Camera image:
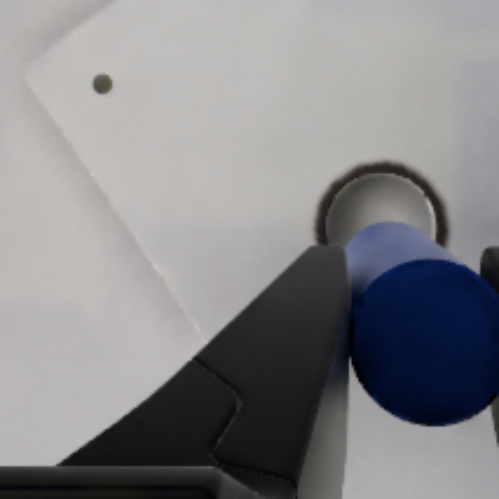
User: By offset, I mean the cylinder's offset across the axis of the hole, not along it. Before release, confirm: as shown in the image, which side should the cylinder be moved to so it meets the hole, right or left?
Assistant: Left
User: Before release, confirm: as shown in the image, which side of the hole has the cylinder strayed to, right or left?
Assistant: Right
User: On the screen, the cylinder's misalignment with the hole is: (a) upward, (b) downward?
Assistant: (b) downward
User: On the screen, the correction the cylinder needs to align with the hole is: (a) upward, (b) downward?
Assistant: (a) upward
